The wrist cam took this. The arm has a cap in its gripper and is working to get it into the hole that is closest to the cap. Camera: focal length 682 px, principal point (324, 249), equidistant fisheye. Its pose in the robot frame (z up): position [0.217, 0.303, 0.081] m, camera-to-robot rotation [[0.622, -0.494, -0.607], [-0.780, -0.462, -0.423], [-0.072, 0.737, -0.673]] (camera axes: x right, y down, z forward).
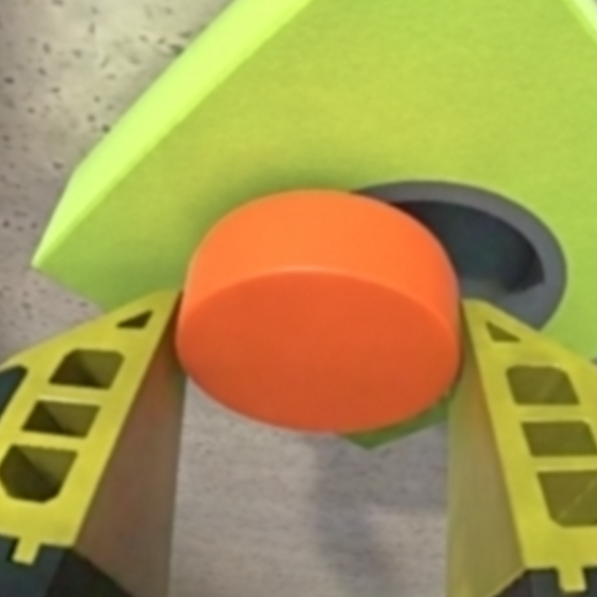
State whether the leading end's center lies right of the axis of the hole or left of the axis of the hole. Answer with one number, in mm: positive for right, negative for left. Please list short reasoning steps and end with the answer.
Leading end at (323, 287), hole at (418, 293)
Gap along the axis ≈ 4.8 mm
Pushed straight in, it lands at (324, 269)
Its miss has a component of 94.1 px left
Scale that way ≈ 5.0 px/mm
Offset = 94.1 / 5.0 = 18.8 mm
Answer: -18.8
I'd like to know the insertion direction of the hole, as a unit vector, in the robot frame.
[0.00, 0.00, -1.00]
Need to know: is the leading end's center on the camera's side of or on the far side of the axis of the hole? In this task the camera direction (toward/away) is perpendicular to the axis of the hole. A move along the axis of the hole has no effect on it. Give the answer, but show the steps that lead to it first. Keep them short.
Leading end at (323, 287), hole at (418, 293)
Gap along the axis ≈ 4.8 mm
Pushed straight in, it lands at (324, 269)
Its miss has a component of 21.0 px towards the camera
Scale that way ≈ 3.21 px/mm
Offset = 21.0 / 3.21 = 6.5 mm
Answer: Camera's side
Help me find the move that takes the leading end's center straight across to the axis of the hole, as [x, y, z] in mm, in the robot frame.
[7.2, -18.6, 0.0]
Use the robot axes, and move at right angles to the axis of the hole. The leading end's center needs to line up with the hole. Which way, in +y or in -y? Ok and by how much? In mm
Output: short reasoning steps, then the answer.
Move right ≈ 18.8 mm, along [0.65, -0.76, 0.00]
Move away from the camera ≈ 6.5 mm, along [-0.76, -0.65, 0.00]
y: 18.8 × -0.76 + 6.5 × -0.65 = -18.5 mm
Answer: 18.5 mm -y
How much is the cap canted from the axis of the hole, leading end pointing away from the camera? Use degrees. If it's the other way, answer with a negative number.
1
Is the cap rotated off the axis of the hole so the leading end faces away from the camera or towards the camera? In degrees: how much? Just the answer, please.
1° away
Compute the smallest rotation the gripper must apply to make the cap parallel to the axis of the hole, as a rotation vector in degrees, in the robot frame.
[0, -2, 0]
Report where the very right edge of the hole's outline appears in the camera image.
(542, 296)
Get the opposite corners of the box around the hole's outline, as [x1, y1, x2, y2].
[290, 200, 544, 362]
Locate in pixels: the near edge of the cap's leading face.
(318, 190)
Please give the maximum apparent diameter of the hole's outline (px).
254
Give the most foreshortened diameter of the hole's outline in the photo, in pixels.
162
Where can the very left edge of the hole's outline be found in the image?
(290, 288)
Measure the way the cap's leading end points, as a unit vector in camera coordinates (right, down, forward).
[0.06, -0.72, 0.69]
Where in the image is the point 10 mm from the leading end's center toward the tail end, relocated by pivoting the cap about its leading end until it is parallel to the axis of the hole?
(319, 330)
